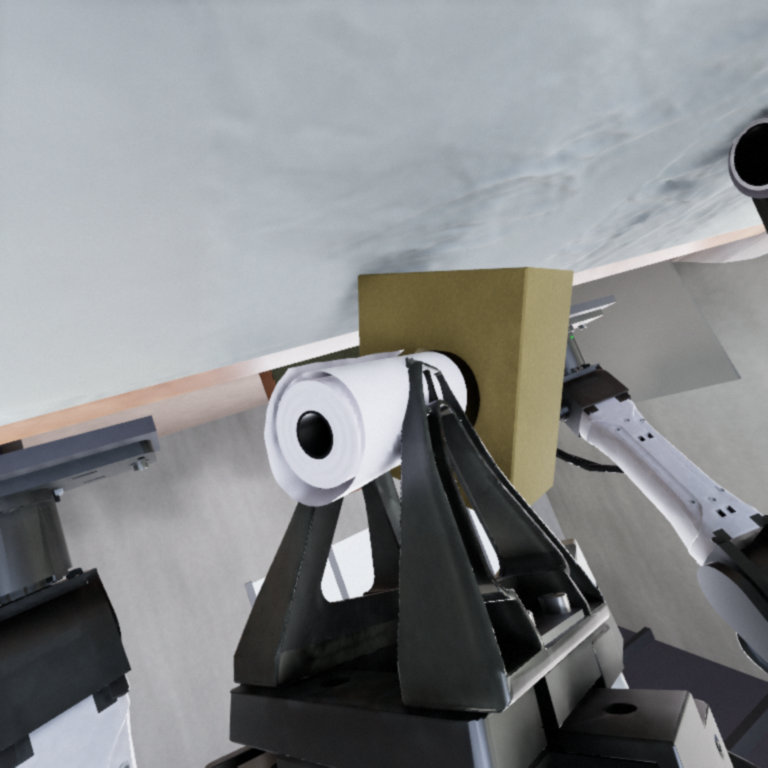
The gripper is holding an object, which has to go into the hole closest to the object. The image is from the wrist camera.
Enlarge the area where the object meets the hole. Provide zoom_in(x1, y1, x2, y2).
zoom_in(260, 210, 590, 540)
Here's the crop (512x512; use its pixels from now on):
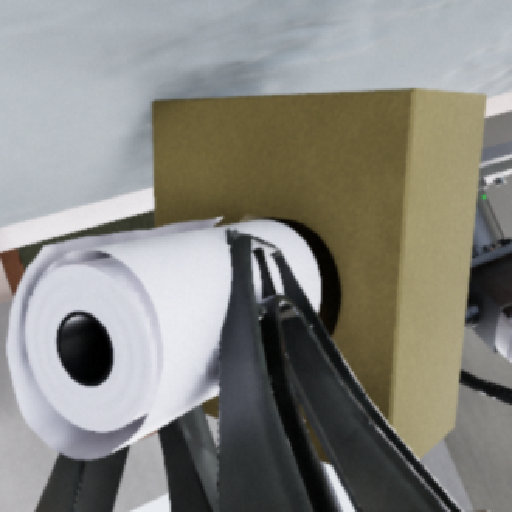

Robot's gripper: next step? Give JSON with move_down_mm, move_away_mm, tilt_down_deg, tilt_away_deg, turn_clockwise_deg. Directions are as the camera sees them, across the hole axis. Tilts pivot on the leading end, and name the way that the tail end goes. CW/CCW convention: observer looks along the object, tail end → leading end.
{"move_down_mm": 2.1, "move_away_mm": -0.3, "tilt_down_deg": -1, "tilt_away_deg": 10, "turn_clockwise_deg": 0}
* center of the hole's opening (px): [270, 296]
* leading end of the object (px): [248, 294]
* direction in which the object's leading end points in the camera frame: [0.55, -0.14, 0.82]
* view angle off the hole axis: 38.5°
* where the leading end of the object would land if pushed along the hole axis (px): [266, 288]
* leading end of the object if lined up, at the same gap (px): [252, 302]
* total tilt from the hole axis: 9.9°
